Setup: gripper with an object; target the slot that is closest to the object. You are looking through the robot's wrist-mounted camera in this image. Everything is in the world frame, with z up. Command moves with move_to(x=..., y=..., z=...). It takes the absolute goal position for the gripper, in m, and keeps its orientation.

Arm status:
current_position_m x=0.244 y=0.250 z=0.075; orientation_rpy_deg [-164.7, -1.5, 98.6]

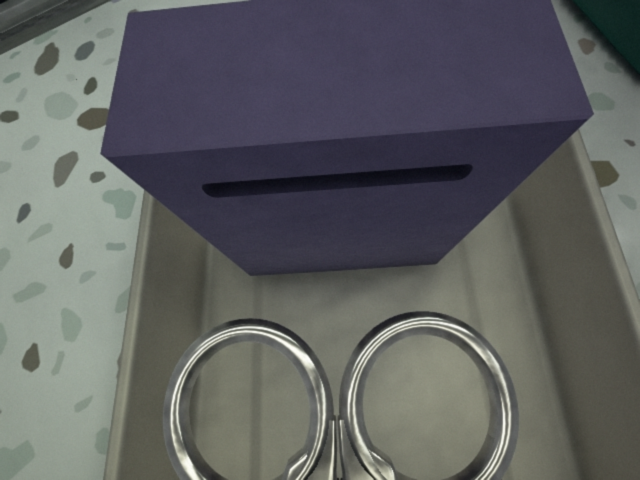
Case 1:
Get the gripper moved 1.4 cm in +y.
move_to(x=0.244, y=0.264, z=0.075)
